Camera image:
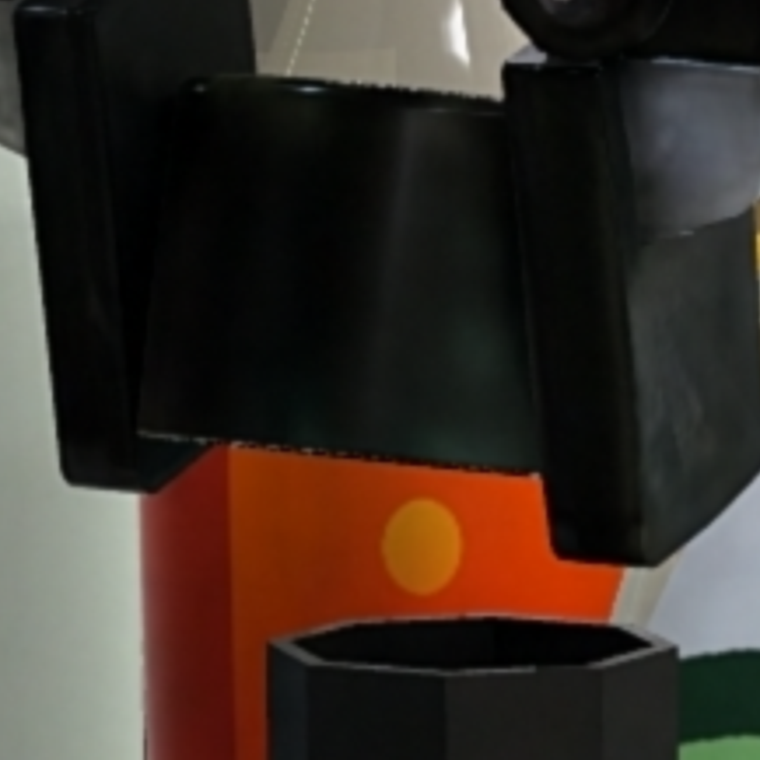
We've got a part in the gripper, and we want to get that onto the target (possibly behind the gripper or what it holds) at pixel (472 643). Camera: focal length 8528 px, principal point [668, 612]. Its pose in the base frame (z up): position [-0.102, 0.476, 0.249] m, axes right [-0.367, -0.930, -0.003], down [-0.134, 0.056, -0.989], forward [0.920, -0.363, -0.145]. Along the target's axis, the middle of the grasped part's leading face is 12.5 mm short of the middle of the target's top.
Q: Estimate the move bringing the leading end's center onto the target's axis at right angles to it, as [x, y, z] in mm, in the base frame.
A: [-4.9, -5.2, 0.0]
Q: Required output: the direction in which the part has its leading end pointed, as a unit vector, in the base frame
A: [-0.08, 0.15, -0.98]
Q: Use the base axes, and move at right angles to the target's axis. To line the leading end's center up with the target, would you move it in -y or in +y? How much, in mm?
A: -y, 5.2 mm
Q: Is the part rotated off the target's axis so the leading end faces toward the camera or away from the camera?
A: Toward
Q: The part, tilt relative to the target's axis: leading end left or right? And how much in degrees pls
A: Left, 7°
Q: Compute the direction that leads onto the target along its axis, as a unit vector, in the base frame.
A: [0.00, 0.00, -1.00]
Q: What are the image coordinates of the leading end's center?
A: [377, 462]
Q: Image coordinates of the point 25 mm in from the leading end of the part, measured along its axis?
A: [416, 108]
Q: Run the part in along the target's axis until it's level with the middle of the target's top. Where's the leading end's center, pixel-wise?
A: [378, 638]
